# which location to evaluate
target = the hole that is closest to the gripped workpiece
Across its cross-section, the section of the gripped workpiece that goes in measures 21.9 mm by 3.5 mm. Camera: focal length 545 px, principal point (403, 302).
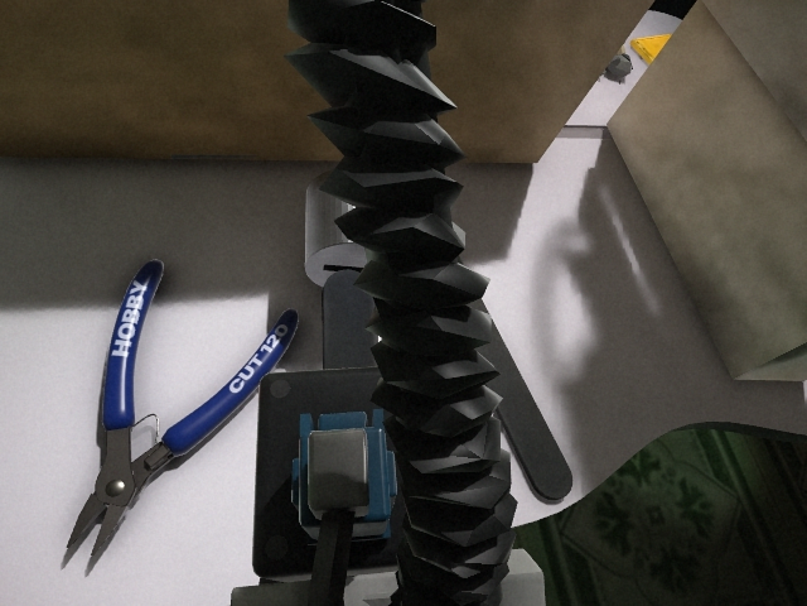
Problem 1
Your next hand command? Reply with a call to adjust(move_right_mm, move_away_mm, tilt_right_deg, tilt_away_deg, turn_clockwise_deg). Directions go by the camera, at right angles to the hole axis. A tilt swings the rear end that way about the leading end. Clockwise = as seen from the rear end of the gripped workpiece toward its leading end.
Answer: adjust(0.6, 11.1, 0, -8, -3)

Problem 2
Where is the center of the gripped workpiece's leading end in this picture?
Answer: (348, 271)

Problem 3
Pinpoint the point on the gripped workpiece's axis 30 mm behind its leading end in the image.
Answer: (350, 340)

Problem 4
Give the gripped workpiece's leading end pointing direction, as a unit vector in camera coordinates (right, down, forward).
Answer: [-0.06, -0.93, 0.37]

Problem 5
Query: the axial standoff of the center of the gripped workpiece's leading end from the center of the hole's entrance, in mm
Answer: 8.0 mm

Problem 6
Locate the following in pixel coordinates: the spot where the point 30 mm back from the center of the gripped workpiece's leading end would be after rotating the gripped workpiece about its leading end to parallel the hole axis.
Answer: (350, 336)

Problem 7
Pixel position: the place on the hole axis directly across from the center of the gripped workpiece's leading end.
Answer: (350, 285)

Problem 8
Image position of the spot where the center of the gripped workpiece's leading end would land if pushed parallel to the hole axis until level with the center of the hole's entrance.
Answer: (347, 255)

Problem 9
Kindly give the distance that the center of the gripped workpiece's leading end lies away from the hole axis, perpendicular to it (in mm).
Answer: 11.1 mm
